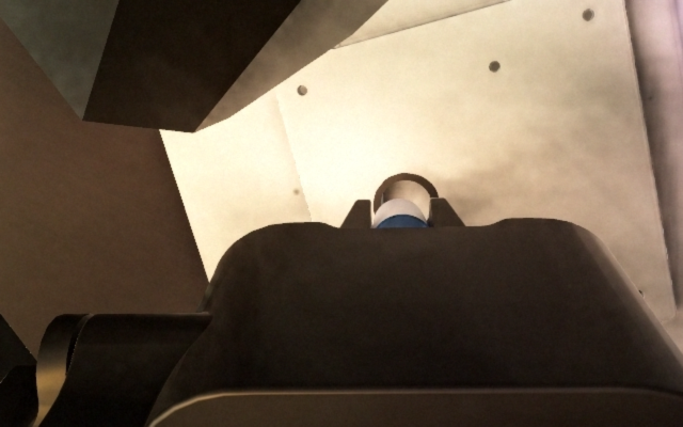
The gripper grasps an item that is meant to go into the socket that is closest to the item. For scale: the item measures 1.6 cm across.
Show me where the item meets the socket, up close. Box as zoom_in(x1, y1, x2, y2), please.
zoom_in(320, 160, 450, 290)
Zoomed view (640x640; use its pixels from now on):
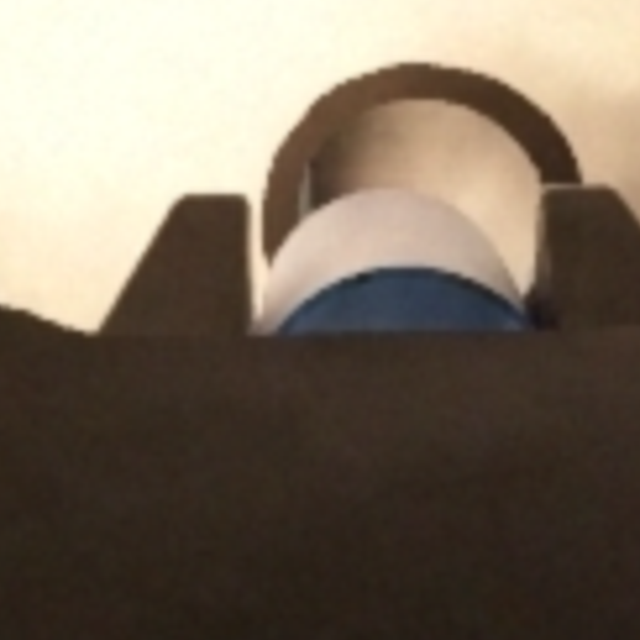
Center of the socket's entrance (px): [422, 223]
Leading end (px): [388, 314]
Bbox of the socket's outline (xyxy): [296, 100, 549, 344]
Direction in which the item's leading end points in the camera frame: [0.06, -0.10, 0.99]
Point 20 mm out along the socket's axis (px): [391, 307]
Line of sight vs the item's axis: 7 degrees
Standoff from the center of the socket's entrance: 16 mm
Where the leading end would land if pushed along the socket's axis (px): [412, 247]
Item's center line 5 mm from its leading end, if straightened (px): [379, 338]

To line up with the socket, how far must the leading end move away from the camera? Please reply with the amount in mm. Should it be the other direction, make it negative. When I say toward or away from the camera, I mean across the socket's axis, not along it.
-2

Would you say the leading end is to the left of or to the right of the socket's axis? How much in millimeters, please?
0 mm

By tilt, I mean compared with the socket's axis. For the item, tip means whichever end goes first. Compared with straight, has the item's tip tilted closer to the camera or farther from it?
Farther from the camera.
